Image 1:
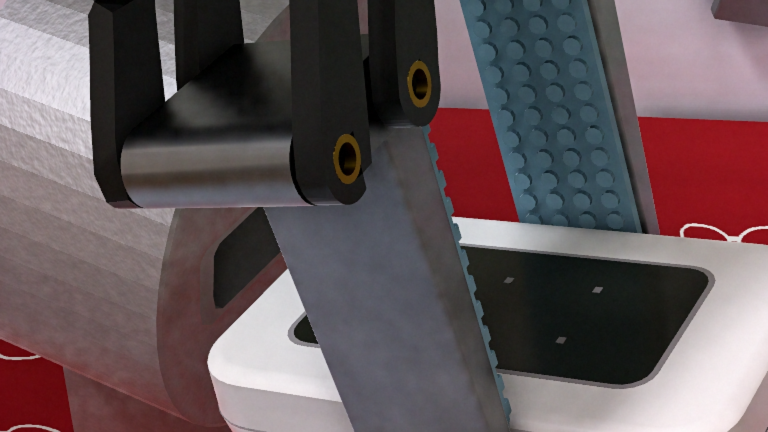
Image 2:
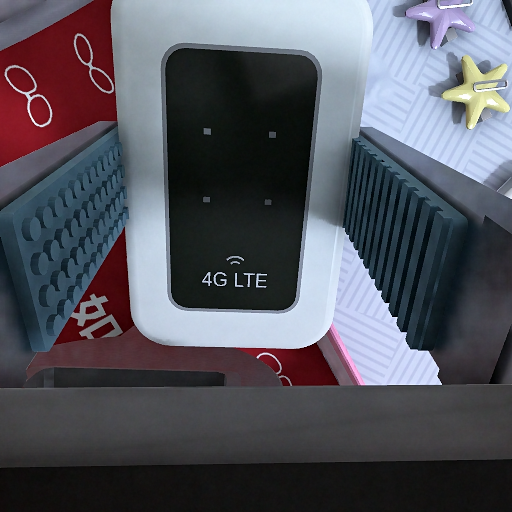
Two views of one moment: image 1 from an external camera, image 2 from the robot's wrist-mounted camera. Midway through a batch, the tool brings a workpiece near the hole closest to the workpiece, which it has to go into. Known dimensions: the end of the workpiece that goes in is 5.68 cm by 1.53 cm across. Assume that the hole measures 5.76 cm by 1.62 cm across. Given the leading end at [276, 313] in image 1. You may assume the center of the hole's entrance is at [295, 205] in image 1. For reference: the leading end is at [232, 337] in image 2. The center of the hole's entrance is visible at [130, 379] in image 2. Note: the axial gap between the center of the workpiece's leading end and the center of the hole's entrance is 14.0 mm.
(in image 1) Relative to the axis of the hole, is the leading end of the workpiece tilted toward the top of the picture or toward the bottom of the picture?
Down
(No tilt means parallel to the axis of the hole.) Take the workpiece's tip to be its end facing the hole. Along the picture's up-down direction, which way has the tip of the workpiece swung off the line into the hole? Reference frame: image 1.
Downward
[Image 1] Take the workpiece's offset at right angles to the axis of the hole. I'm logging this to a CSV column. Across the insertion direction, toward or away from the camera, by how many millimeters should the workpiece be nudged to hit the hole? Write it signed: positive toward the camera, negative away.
-22
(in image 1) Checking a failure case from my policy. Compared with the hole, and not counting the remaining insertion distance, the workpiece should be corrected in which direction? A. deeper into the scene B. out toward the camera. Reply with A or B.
A
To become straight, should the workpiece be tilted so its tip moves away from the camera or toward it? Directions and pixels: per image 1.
It should be tilted so its tip moves toward the camera.
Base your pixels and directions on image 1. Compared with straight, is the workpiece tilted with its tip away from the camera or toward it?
It's tilted with its tip away from the camera.
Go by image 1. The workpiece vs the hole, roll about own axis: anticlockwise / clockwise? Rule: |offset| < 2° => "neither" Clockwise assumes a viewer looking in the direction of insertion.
neither
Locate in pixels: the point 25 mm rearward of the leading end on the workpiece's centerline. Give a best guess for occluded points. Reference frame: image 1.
[398, 329]
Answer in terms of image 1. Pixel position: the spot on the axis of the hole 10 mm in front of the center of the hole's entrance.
[340, 222]
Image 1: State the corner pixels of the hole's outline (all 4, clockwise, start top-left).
[213, 247], [369, 103], [365, 168], [213, 317]
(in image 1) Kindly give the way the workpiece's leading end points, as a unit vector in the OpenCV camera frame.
[-0.86, -0.08, 0.50]
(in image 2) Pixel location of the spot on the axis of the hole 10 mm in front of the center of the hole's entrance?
[131, 347]
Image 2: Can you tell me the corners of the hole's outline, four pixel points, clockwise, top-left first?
[17, 388], [43, 366], [227, 372], [226, 393]
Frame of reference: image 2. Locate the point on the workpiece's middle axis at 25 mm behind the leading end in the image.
[235, 260]
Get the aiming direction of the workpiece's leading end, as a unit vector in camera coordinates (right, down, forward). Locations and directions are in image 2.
[-0.05, 0.93, 0.38]
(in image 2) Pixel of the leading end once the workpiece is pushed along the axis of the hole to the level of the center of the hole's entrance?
[230, 382]
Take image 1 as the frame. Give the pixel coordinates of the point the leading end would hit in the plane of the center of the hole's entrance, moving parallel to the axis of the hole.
[210, 286]
